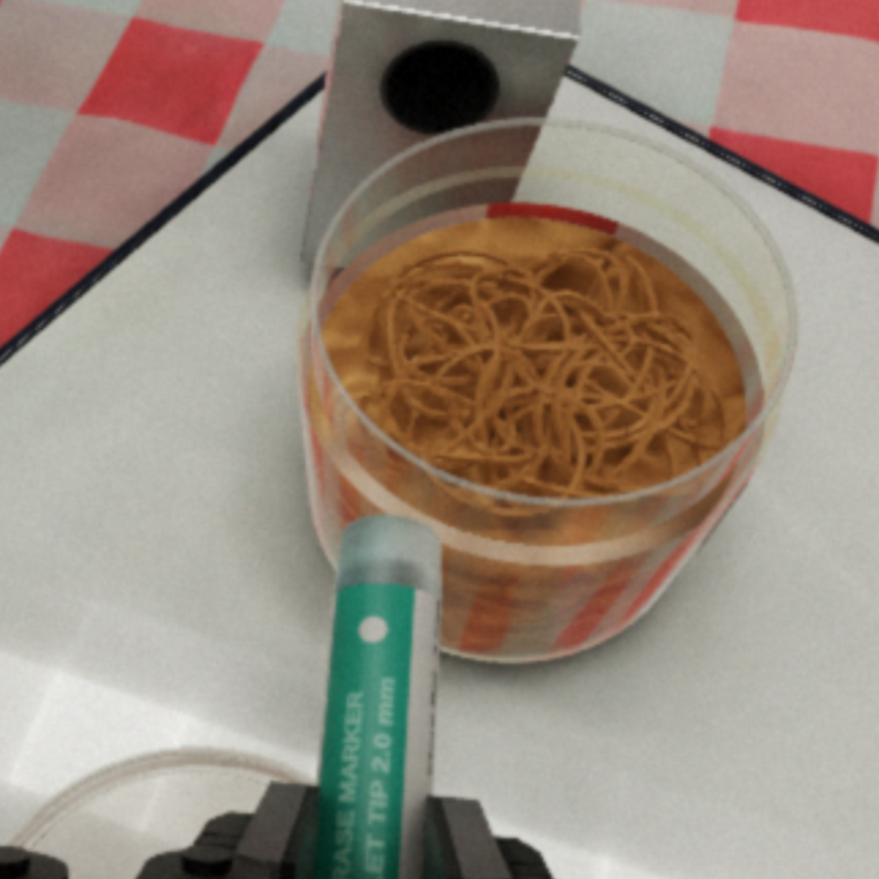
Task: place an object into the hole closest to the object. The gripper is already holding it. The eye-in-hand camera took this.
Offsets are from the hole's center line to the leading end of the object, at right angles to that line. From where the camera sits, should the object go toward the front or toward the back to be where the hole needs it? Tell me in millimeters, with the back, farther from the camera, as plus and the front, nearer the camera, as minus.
-4 mm

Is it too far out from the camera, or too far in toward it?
Too far out from the camera, 4 mm.

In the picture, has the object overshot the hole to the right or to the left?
It has overshot to the left.

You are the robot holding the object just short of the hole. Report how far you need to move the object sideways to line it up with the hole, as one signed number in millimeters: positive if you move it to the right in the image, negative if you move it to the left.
+3 mm

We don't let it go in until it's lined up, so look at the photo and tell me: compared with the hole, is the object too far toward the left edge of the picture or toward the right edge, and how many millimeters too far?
Toward the left edge, 3 mm
